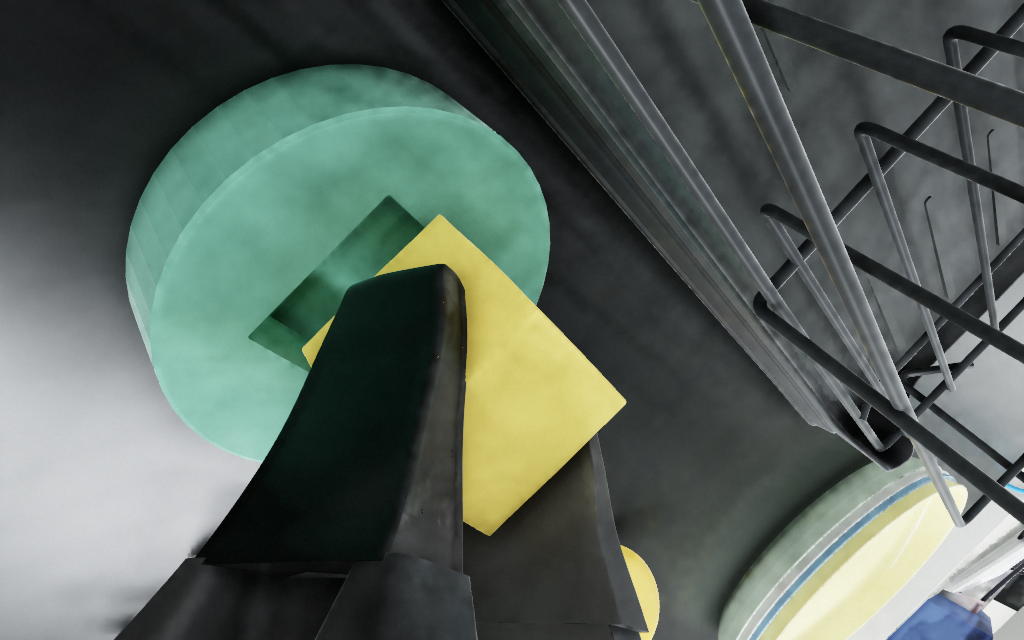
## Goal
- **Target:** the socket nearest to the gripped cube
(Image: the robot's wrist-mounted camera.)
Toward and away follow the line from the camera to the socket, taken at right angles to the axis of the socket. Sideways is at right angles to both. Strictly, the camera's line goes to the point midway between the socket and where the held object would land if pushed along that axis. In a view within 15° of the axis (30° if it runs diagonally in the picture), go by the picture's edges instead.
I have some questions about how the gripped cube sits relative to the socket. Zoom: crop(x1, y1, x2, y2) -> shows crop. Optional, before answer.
crop(70, 0, 610, 540)
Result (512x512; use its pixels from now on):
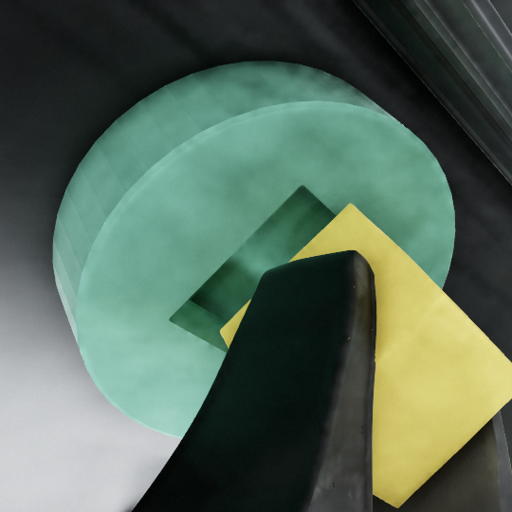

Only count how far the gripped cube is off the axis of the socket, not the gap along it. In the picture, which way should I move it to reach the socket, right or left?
left

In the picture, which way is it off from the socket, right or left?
right

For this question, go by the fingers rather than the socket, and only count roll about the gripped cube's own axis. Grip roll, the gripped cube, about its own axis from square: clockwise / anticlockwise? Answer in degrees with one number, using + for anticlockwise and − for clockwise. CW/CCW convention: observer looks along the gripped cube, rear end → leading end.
-4.3

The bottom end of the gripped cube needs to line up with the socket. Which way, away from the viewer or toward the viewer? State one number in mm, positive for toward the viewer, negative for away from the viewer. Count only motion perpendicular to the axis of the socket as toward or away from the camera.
3.4

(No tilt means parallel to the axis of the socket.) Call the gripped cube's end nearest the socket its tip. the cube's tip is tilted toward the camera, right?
no

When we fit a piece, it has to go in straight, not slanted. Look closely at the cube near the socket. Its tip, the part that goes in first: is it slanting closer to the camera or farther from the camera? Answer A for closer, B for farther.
B

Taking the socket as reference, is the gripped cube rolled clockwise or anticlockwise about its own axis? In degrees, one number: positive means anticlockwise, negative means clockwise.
-1.5

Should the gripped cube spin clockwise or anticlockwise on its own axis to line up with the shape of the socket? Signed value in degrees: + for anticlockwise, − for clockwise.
1.5

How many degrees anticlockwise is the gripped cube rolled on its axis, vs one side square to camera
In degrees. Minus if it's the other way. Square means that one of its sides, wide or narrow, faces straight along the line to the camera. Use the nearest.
8.3
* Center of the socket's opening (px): (292, 293)
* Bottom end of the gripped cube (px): (335, 308)
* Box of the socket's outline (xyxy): [167, 183, 396, 384]
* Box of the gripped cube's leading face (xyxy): [217, 199, 435, 400]
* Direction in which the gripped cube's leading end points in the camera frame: [-0.51, -0.52, 0.68]
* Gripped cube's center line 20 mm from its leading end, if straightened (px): (383, 369)
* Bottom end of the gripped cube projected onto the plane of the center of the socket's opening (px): (319, 288)
